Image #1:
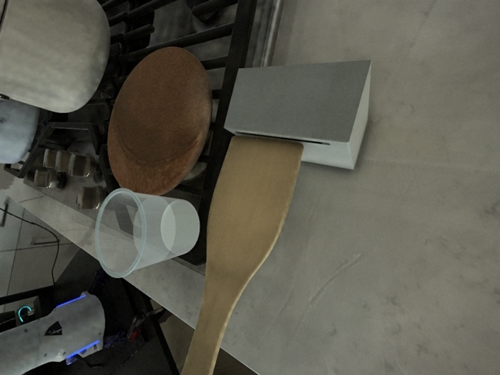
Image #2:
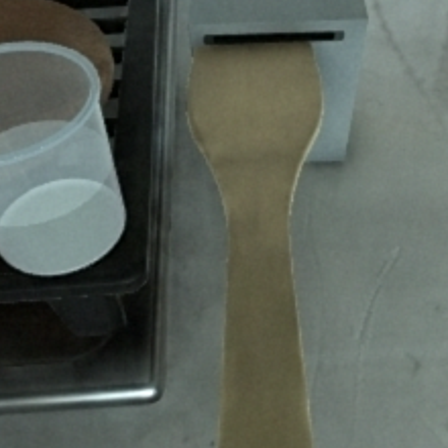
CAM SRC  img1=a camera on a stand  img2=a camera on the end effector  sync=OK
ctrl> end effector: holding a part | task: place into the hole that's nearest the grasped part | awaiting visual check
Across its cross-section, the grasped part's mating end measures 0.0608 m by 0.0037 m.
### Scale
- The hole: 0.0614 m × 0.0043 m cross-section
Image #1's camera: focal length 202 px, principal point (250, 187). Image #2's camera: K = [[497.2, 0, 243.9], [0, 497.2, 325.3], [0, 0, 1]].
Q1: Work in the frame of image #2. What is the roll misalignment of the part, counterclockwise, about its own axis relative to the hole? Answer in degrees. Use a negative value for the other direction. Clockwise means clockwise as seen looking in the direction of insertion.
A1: 0.6
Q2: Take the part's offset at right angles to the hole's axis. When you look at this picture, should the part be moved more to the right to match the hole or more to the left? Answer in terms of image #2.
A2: right
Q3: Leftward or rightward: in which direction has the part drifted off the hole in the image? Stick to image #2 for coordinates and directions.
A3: Leftward
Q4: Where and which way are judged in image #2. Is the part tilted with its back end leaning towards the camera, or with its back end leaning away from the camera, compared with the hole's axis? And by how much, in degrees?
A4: Towards, 4.3°
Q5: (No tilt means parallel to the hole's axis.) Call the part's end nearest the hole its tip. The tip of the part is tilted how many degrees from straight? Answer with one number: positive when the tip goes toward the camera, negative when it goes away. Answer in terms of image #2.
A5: -4.3°
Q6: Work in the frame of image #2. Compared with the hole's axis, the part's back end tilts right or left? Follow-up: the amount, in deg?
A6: Right, 1.0°
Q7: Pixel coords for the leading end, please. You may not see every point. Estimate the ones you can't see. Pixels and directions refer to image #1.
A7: (265, 138)
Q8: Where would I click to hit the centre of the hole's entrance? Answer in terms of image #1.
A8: (277, 137)
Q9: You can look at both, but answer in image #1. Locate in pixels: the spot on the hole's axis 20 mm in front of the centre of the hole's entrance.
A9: (270, 165)
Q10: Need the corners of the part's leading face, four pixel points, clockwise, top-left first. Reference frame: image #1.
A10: (234, 134), (301, 141), (302, 142), (236, 135)
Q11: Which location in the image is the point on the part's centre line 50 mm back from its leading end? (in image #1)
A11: (246, 203)
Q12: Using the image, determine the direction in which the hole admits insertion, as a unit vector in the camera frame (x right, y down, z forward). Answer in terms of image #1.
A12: [0.25, -0.97, -0.03]
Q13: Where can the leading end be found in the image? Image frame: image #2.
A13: (252, 45)
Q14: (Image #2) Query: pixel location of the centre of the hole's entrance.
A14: (273, 37)
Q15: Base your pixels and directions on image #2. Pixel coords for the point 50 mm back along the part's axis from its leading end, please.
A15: (254, 98)
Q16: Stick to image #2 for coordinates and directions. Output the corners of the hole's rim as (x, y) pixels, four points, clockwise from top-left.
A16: (212, 35), (335, 31), (334, 40), (212, 44)
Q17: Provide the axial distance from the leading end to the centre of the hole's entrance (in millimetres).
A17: 1 mm
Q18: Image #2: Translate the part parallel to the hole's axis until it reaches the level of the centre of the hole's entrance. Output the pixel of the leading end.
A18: (252, 44)
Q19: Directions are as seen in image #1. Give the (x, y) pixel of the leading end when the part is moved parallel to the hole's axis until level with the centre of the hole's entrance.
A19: (265, 137)
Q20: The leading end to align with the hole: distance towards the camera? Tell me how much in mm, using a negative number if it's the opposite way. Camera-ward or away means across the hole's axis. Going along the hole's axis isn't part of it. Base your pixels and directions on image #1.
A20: 8
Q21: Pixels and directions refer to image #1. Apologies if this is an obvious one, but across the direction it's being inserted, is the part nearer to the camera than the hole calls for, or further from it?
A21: further
